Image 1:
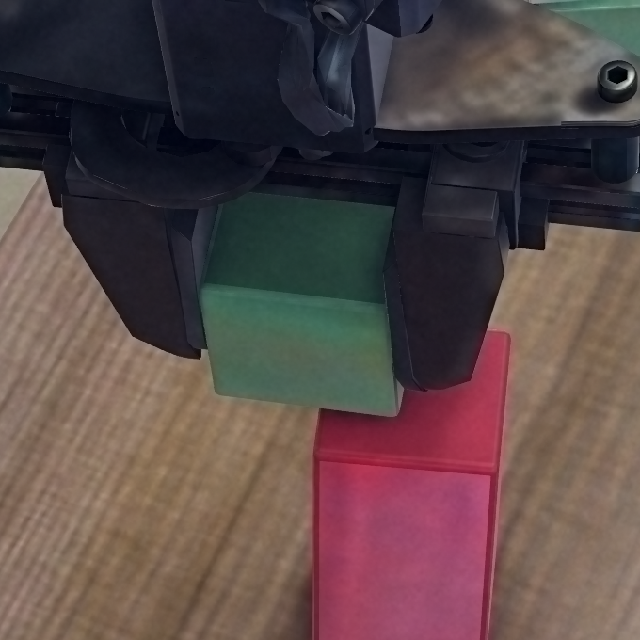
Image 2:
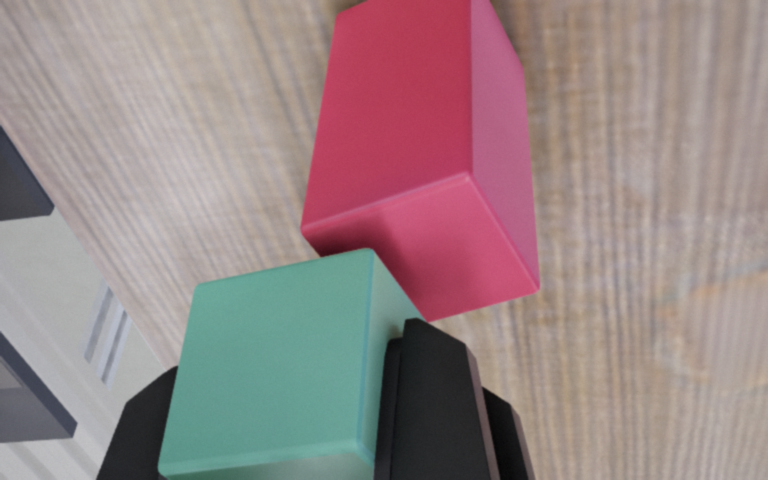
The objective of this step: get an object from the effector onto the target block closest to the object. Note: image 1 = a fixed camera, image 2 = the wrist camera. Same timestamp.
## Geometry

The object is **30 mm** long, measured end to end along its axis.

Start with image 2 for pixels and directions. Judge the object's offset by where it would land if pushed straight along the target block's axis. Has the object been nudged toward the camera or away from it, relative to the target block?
Away from it
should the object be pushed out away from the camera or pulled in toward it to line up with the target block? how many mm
pulled in toward the camera, 4 mm
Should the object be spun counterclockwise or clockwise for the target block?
Counterclockwise
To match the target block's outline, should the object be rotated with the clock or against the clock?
against
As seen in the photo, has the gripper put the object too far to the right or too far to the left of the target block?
It has put it too far to the left.
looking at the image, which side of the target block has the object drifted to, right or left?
left
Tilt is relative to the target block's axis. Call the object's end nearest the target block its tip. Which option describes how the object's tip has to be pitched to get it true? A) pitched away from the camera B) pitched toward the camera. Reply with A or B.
A
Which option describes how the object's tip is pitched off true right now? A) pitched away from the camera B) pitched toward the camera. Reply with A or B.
B
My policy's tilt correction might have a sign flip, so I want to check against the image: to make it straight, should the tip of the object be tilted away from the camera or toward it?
The tip should be tilted away from the camera.
